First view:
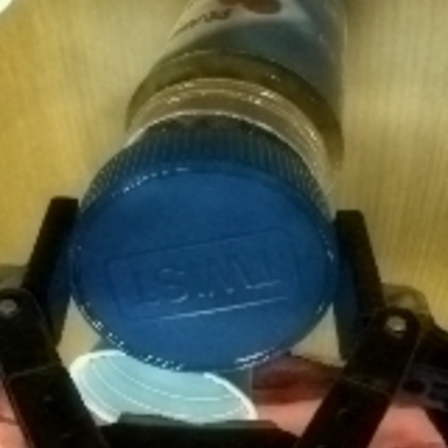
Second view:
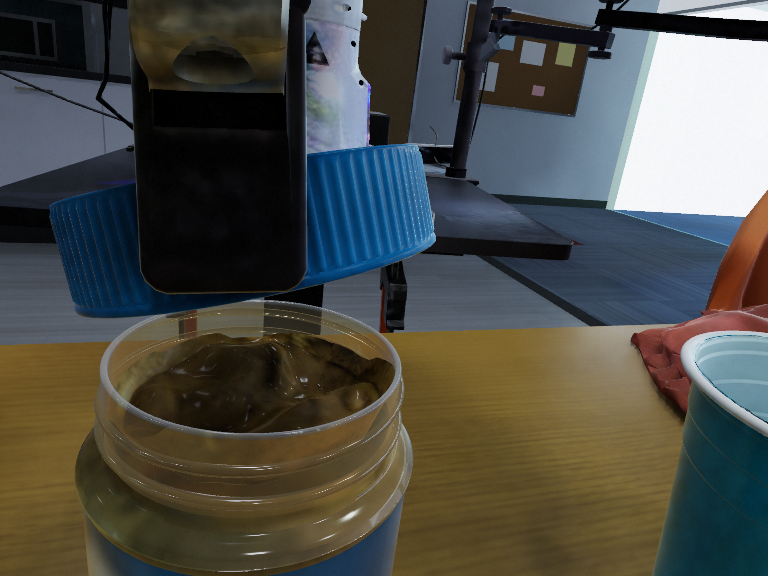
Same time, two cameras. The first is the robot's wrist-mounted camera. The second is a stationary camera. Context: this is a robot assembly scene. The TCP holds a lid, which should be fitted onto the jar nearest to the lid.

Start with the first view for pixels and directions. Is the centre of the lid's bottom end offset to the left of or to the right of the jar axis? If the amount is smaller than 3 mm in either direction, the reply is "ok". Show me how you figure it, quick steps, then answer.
Leading end at (203, 240), jar at (216, 194)
Gap along the axis ≈ 19.4 mm
Pushed straight on, it lands at (218, 195)
Its miss has a component of 2.1 px to the right
Scale that way ≈ 3.27 px/mm
Offset = 2.1 / 3.27 = 0.6 mm
Answer: ok

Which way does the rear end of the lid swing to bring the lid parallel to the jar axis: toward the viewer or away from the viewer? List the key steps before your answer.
Leading end at (203, 240)
10 mm back along its center line: (203, 260)
If it were straight, that would be at (195, 266)
The difference has a component of 6.3 px toward the viewer
At about 2.27 px/mm, that's 6.3 / 2.27 = 2.8 mm
Its rear end leans asin(2.8 / 10) = 16° that way, so its leading end points away from the viewer
Answer: Away

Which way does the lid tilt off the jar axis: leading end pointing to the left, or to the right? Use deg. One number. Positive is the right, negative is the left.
-8
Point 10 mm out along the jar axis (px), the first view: (209, 216)
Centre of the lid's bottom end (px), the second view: (267, 267)
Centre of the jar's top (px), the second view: (260, 350)
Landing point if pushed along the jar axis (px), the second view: (263, 349)
